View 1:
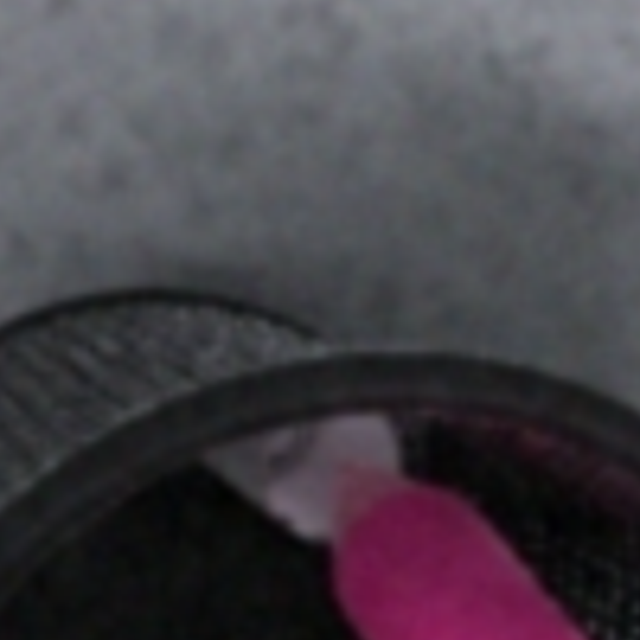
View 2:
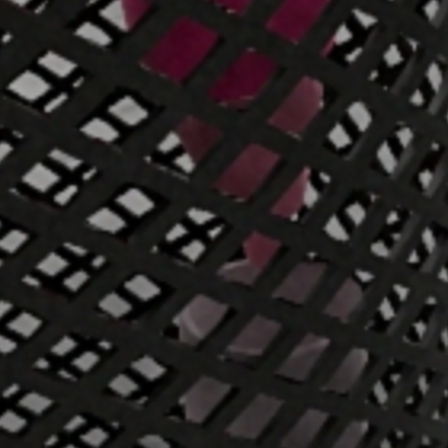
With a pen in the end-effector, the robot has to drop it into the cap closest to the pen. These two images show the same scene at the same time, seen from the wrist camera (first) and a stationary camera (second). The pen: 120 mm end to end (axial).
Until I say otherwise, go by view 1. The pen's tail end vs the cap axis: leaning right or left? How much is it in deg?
0°
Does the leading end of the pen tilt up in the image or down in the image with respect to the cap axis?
Up
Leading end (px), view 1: (345, 472)
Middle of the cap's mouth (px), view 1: (334, 467)
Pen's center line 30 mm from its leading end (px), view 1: (435, 594)
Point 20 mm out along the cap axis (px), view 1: (391, 503)
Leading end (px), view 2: (271, 263)
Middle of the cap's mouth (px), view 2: (271, 303)
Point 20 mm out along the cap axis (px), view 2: (263, 91)
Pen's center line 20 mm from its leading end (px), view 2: (239, 70)
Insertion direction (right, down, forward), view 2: [0.10, 0.84, 0.53]
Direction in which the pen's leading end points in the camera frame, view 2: [0.21, 0.72, 0.66]
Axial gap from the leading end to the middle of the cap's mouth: 4.0 mm
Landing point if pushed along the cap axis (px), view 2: (272, 302)
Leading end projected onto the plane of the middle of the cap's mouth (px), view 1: (334, 465)
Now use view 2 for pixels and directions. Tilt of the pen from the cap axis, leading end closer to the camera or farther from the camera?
Farther
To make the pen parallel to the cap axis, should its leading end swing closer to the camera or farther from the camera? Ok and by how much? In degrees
Closer, 11°
